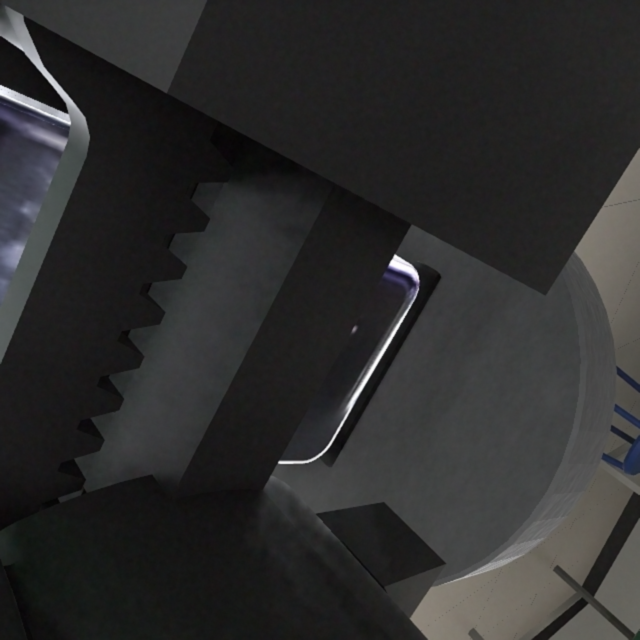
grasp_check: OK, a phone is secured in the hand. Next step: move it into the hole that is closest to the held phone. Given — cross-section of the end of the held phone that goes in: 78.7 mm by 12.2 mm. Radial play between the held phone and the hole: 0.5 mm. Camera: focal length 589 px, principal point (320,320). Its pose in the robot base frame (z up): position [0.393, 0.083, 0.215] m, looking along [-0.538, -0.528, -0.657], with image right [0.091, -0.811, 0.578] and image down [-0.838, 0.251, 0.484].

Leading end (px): (363,365)
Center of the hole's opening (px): (371,366)
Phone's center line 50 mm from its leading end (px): (255,344)
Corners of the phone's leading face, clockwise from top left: (400,272), (423,287), (328,454), (309,434)
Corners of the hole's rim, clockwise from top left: (415,257), (443,274), (330,469), (309,446)
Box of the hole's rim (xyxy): [309, 257, 443, 469]
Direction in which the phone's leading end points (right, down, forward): [0.68, 0.17, 0.71]
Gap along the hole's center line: 0.2 cm
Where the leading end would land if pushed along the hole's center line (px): (366,365)
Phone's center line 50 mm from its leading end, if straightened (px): (256,344)
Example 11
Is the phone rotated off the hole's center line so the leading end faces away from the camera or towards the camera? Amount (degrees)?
0°
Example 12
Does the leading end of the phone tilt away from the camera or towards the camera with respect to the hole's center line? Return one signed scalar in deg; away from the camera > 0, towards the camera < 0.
0
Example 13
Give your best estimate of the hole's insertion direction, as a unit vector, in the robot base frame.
[-0.47, -0.88, 0.00]
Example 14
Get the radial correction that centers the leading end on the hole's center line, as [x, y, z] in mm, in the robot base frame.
[0.9, -0.5, 2.1]
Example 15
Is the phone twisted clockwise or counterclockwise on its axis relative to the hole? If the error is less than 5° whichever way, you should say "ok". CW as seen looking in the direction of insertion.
ok
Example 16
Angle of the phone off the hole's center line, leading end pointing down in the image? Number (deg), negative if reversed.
0
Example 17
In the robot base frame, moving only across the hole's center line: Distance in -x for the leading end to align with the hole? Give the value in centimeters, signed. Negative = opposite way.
-0.1
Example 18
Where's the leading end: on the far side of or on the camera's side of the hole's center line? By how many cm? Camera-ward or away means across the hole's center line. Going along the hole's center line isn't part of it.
Far side, 0.2 cm
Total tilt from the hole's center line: 0°
